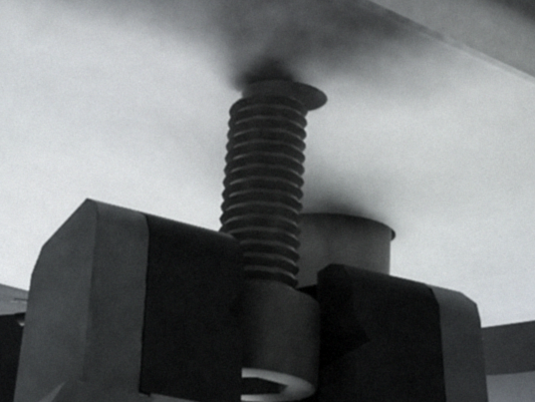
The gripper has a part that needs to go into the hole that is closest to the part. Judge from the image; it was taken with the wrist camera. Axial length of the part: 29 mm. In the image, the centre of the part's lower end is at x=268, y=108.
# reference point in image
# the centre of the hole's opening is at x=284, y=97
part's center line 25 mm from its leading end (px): x=251, y=348
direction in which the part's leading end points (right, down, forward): [0.09, -0.86, 0.50]
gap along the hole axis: 2 mm
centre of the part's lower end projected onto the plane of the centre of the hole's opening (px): x=269, y=90
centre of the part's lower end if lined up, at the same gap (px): x=282, y=114
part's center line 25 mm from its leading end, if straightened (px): x=250, y=352

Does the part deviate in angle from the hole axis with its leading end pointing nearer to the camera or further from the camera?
further

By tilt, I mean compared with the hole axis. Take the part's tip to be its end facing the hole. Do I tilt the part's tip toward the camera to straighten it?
Yes.

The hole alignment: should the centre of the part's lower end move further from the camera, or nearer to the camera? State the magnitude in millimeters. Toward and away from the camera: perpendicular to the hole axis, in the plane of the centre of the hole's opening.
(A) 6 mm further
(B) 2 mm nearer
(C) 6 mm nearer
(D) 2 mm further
D
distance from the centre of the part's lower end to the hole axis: 2 mm
